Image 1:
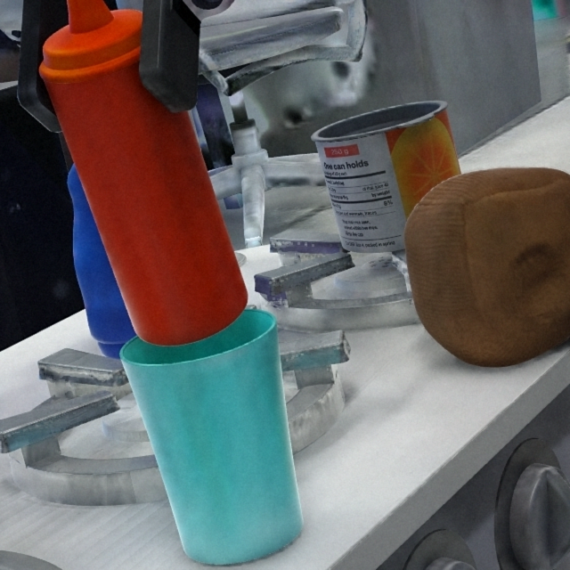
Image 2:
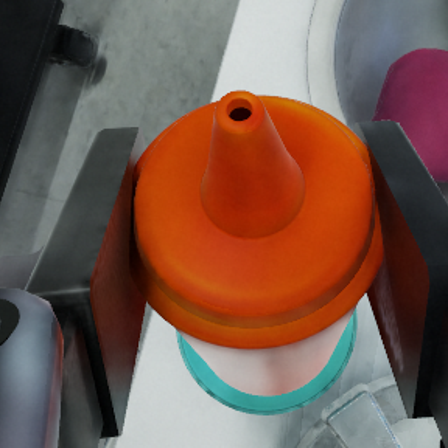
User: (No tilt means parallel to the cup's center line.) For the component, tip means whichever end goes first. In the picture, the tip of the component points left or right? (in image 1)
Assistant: right
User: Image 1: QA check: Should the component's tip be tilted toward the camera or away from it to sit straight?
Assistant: The tip should be tilted 14° toward the camera.
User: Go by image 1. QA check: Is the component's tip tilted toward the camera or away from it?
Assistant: The tip is tilted 14° away from the camera.
